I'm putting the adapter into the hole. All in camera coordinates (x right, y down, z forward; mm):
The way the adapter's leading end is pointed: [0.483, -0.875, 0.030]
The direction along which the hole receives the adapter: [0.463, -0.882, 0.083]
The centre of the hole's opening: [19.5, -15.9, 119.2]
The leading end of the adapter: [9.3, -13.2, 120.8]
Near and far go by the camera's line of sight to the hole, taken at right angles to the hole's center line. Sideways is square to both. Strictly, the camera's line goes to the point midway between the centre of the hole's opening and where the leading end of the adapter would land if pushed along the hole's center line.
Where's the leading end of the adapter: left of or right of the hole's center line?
left

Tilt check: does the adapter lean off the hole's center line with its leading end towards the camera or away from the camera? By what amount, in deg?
towards, 3 degrees

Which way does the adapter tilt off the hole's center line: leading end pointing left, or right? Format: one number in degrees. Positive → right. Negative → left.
1

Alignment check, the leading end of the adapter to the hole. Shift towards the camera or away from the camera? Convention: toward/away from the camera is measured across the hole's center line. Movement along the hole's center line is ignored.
towards
